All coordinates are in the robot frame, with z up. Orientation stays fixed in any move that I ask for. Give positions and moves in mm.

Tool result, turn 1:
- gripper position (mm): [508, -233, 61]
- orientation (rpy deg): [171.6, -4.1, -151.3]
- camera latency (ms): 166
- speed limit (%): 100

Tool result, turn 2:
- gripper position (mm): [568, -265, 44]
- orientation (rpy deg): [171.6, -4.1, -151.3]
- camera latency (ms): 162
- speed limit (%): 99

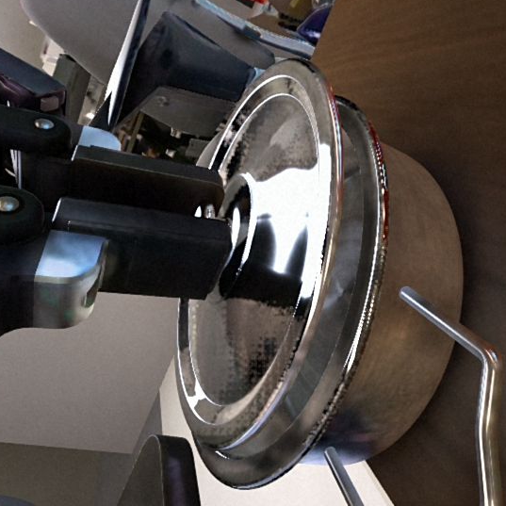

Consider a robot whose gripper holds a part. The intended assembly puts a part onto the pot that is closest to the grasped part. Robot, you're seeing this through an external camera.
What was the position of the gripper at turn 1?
[508, -233, 61]
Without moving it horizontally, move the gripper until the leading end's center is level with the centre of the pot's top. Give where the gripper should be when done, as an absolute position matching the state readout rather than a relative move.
[568, -265, 37]
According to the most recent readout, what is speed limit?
99%
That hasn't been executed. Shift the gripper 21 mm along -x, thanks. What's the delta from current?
[-21, 0, 0]
